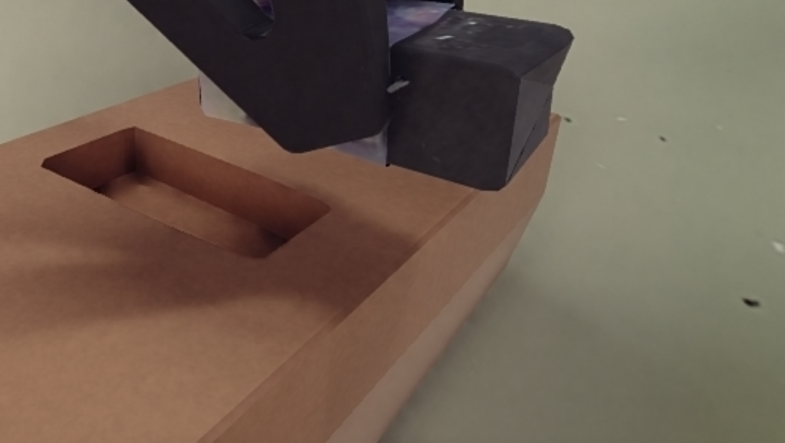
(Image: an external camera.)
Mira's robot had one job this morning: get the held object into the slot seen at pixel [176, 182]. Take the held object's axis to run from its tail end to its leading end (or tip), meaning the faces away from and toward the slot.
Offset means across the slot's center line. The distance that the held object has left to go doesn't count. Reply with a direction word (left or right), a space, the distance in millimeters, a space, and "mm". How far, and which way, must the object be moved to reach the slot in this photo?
left 24.5 mm
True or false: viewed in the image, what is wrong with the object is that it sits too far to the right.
True
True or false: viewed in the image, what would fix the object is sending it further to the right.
False
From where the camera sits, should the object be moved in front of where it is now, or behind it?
behind
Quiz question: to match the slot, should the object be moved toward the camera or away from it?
Away from it
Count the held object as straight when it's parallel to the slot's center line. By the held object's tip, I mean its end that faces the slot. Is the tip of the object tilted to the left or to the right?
The tip is tilted to the right.
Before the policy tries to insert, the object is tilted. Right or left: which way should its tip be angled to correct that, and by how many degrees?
Left, 4 degrees
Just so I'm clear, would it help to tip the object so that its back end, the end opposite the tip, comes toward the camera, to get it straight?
No
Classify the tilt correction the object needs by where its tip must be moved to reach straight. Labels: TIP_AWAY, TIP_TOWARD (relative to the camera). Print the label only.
TIP_TOWARD
